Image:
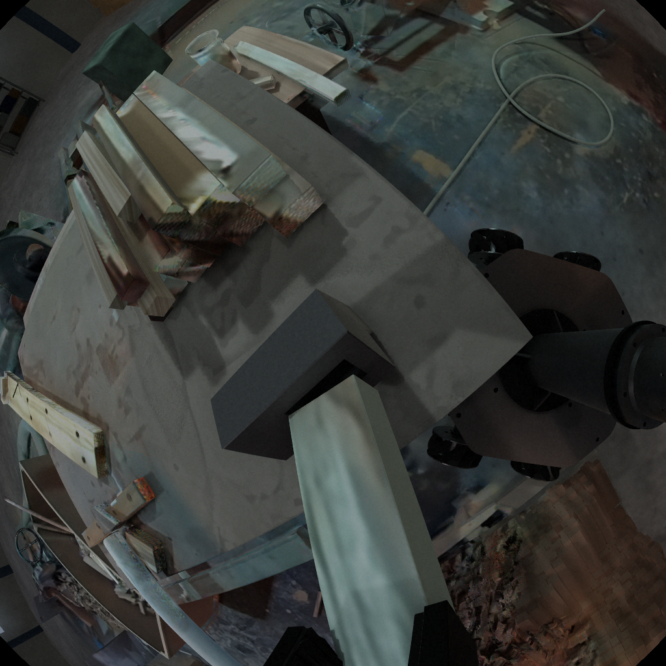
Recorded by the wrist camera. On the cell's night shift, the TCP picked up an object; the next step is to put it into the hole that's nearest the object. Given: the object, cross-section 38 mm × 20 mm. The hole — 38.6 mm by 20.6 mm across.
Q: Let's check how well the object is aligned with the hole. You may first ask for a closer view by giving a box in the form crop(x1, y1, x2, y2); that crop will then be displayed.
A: crop(140, 256, 550, 666)
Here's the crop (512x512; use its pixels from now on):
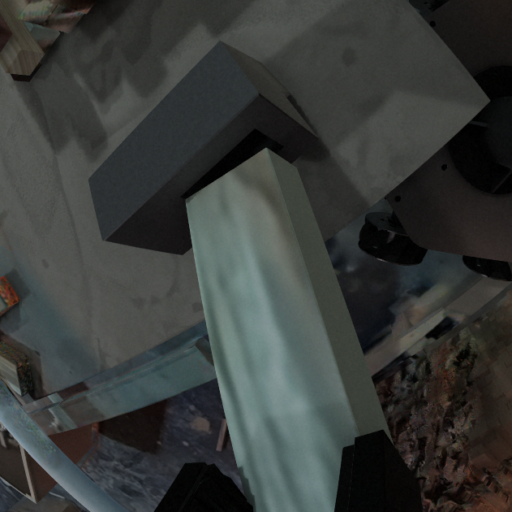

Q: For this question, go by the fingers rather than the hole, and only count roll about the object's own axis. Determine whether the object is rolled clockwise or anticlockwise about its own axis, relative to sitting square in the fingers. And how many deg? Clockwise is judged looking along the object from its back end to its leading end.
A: 7° anticlockwise

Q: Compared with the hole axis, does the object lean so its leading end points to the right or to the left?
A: Right

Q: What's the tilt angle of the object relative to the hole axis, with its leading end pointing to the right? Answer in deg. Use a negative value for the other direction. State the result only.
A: +12

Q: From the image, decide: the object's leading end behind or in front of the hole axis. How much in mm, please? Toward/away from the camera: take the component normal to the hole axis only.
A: 0.1 mm in front

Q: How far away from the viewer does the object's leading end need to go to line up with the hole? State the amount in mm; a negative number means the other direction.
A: +0.1

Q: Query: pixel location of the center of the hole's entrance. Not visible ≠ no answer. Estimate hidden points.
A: [232, 172]

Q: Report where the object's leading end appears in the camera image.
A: [240, 184]

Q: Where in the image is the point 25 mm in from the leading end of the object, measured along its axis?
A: [256, 245]

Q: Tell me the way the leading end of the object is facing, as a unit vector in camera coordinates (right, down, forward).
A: [-0.21, -0.68, 0.71]

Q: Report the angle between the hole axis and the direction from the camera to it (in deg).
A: 57

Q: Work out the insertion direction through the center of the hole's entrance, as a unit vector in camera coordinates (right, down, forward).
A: [-0.42, -0.61, 0.67]

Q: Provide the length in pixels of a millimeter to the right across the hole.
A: 2.7

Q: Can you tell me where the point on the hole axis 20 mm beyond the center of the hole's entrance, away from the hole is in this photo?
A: [256, 213]

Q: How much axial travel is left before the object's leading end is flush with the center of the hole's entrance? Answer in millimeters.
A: 6.4 mm

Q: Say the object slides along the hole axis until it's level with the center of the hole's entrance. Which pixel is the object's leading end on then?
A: [233, 171]

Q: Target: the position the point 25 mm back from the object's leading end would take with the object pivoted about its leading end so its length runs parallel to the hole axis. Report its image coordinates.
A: [272, 239]

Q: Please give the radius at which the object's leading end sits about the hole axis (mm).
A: 0.4
